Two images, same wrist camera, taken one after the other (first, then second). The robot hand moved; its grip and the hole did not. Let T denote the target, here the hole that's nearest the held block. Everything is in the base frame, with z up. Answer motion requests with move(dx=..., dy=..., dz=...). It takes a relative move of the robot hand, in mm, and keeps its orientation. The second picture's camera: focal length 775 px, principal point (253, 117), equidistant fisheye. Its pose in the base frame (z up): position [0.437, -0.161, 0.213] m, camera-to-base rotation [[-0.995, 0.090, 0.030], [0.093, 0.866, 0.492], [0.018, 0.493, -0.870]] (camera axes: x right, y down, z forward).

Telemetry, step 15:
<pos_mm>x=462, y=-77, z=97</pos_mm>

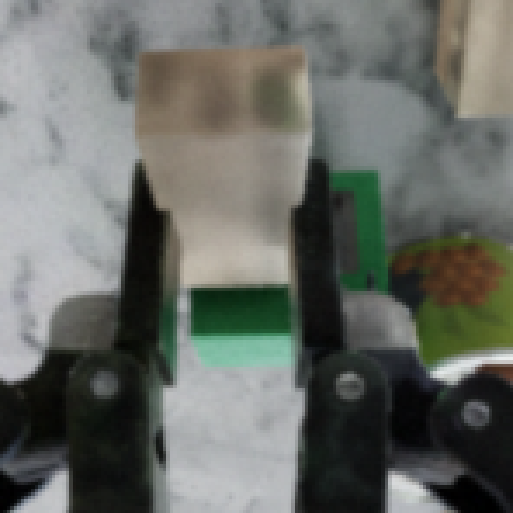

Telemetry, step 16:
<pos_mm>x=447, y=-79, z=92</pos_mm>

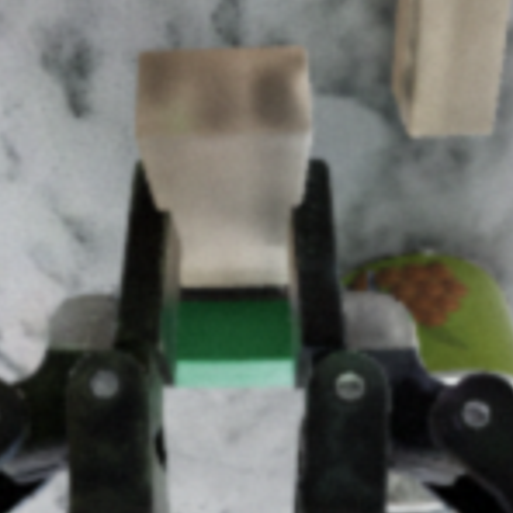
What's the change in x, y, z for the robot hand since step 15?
x=-15, y=-2, z=-5

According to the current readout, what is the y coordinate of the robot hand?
-79
